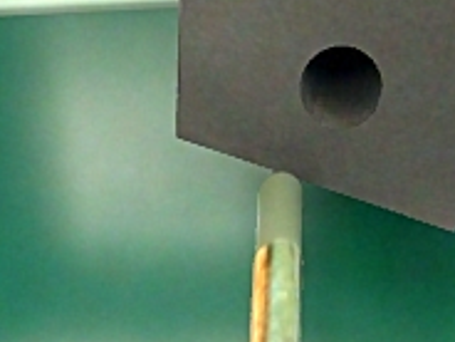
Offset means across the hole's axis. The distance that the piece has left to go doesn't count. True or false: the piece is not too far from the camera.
False
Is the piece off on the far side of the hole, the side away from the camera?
Yes
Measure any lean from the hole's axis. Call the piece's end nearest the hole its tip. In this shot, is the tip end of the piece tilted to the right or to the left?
It's tilted to the left.
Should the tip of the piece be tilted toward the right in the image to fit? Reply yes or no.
yes
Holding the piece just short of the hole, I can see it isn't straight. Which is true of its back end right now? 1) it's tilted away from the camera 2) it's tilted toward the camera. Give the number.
2
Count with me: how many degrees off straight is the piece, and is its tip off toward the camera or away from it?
6.4 degrees, away from the camera.
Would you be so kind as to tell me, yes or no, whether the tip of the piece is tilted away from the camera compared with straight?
Yes
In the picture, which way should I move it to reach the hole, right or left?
right
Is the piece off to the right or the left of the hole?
It's off to the left.
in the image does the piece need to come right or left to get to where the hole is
right
